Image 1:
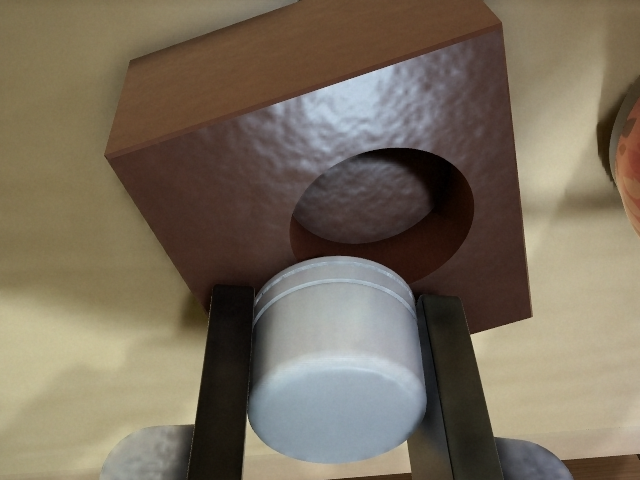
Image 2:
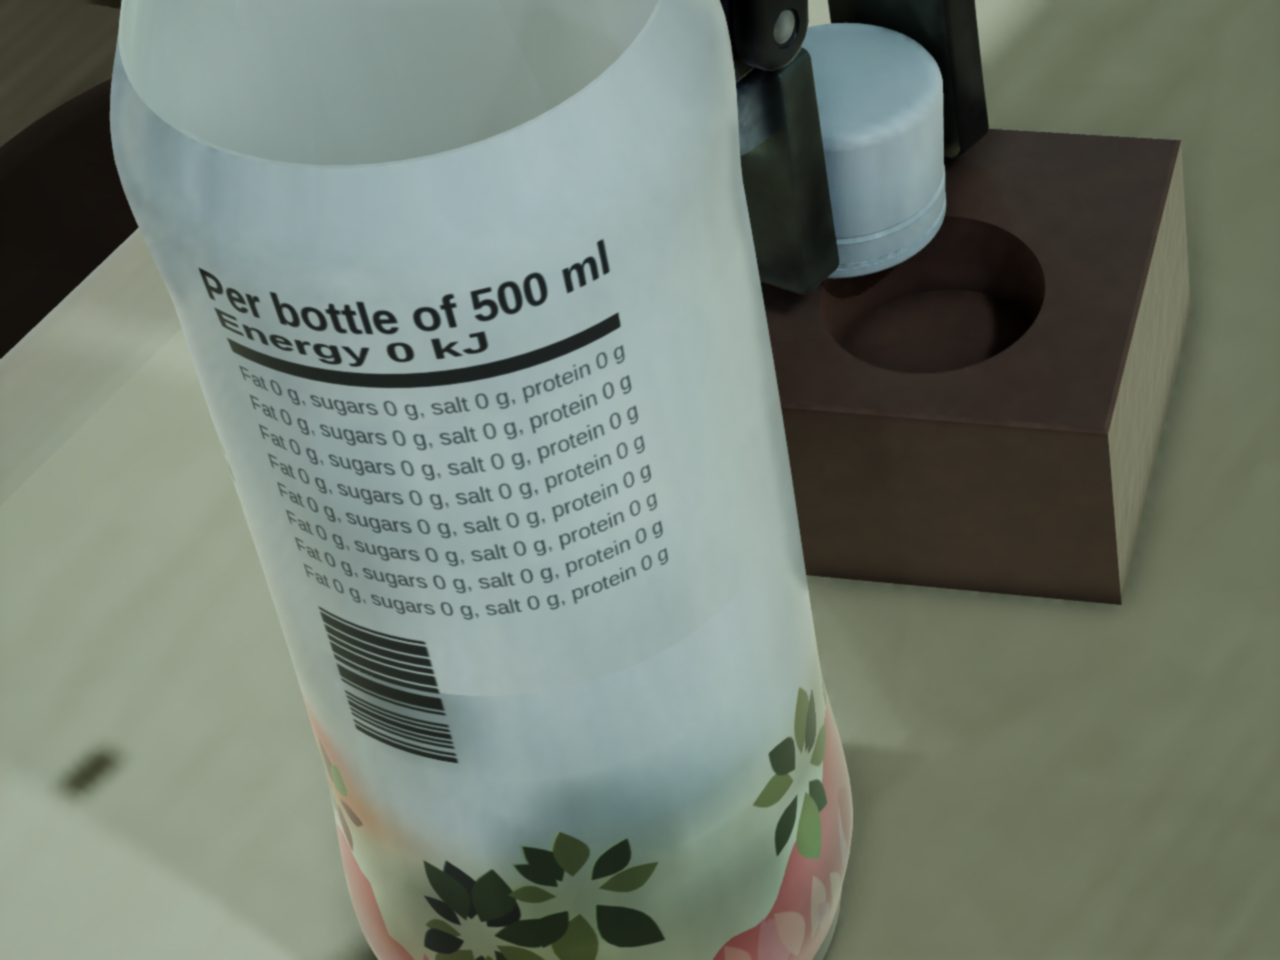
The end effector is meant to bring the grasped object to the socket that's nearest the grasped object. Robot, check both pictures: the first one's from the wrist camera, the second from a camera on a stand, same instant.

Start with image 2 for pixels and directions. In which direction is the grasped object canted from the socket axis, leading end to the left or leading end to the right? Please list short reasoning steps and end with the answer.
Leading end at (838, 212)
20 mm back along its center line: (832, 99)
If it were straight, that would be at (823, 105)
The difference has a component of 9.3 px to the right
At about 7.12 px/mm, that's 9.3 / 7.12 = 1.3 mm
Its rear end leans asin(1.3 / 20) = 4° that way, so its leading end points to the left
=> left
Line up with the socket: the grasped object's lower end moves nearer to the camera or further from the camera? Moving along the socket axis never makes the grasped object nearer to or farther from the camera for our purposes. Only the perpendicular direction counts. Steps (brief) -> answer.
Image 2: leading end at (838, 212), socket at (931, 293)
Image 1: leading end at (333, 315), socket at (382, 227)
Let g be the gap along the axis, d the offset away from image 2's camera, and s the offset to the right in image 2
s ≈ -11.7 mm
In image 2 it looks 13.2 mm out along the axis: 0.74 g + 0.67 d + 0.01 s = 13.2
In image 1 it looks -13.9 mm across the axis (right is positive): -0.95 d - 0.3 s = -13.9
Solving: g = 1.4 mm, d = 18.3 mm
=> nearer
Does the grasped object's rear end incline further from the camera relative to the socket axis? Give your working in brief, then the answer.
Leading end at (838, 212)
20 mm back along its center line: (832, 99)
If it were straight, that would be at (823, 105)
The difference has a component of 5.2 px further from the camera
At about 4.51 px/mm, that's 5.2 / 4.51 = 1.2 mm
Its rear end leans asin(1.2 / 20) = 3° that way, so its leading end points nearer to the camera
=> yes
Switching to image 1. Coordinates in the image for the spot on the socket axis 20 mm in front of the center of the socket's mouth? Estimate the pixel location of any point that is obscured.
(408, 310)
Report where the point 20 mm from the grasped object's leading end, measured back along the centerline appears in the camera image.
(339, 402)
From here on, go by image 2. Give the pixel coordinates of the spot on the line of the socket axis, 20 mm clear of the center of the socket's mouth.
(918, 186)
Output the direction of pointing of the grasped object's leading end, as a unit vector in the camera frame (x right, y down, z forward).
[0.08, 0.75, 0.66]
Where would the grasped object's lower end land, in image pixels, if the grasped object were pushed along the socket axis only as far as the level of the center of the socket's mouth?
(839, 220)
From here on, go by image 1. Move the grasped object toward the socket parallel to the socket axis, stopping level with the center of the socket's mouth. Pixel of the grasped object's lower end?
(332, 310)
